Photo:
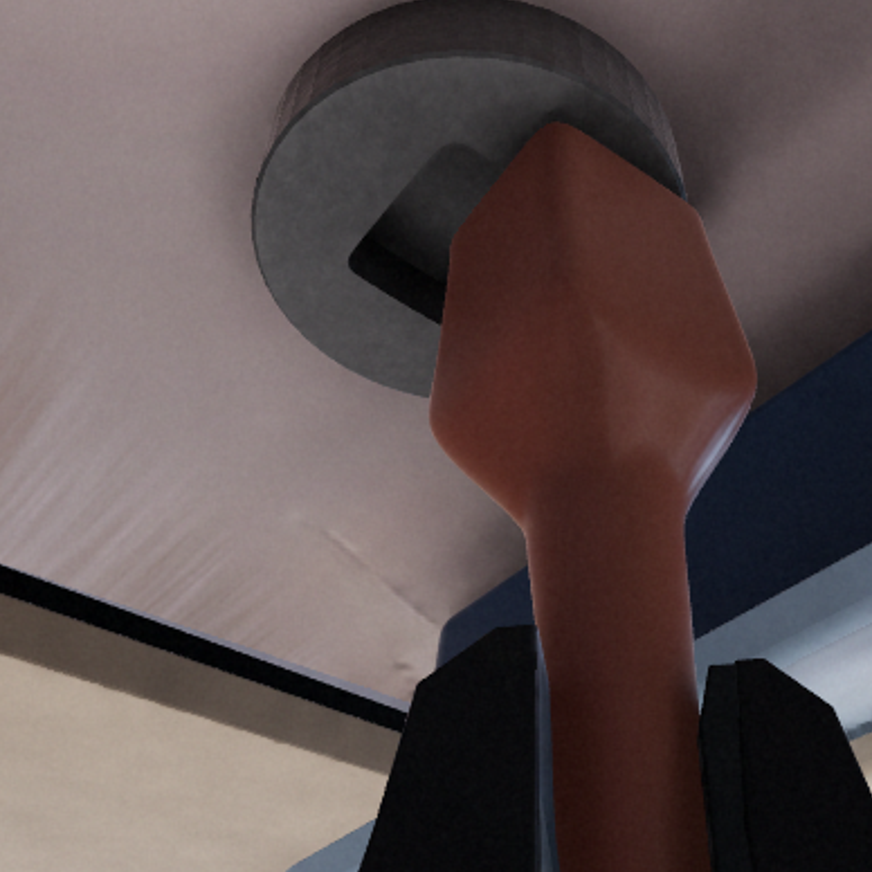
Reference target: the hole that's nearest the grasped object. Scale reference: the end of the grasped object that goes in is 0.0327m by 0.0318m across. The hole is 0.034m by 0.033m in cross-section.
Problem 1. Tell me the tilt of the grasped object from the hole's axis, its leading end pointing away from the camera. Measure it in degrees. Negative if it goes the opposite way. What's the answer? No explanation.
1
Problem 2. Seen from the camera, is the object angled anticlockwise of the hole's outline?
Yes
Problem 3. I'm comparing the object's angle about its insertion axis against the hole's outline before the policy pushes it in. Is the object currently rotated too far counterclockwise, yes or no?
Yes.
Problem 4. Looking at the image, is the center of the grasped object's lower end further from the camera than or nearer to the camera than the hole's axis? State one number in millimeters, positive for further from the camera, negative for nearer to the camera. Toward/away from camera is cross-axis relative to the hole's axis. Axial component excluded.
-6.7
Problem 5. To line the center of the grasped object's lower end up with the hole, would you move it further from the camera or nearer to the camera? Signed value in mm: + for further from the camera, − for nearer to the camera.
6.7
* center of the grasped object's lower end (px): (574, 232)
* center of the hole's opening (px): (475, 256)
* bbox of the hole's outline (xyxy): [335, 132, 615, 356]
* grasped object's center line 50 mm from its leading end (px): (595, 462)
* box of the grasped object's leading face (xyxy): [436, 107, 713, 335]
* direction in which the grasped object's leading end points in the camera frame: [-0.06, -0.72, 0.69]
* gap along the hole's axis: 3.0 mm
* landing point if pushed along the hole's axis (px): (573, 221)
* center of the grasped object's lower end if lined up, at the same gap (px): (475, 267)
